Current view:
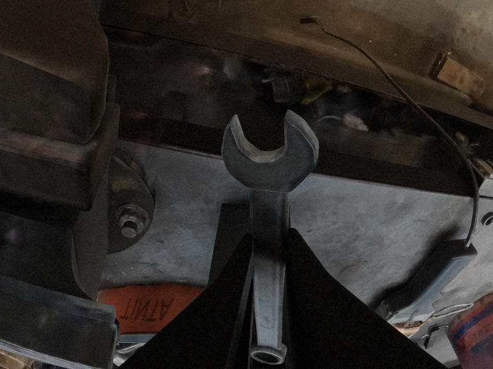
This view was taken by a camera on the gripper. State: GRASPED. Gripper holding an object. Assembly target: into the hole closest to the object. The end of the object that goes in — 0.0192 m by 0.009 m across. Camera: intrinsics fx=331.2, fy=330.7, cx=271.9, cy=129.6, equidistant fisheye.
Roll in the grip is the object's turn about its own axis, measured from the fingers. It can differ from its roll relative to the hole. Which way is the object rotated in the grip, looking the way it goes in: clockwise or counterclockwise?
clockwise
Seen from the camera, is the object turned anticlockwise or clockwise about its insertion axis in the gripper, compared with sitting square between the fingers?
Clockwise
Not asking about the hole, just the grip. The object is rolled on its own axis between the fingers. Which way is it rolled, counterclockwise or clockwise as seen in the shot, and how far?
Clockwise, 15°
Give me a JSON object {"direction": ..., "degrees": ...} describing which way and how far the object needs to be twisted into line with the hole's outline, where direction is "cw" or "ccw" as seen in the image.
{"direction": "ccw", "degrees": 13}
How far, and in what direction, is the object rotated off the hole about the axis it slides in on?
13 degrees clockwise
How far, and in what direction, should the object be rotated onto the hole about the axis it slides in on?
13 degrees counterclockwise
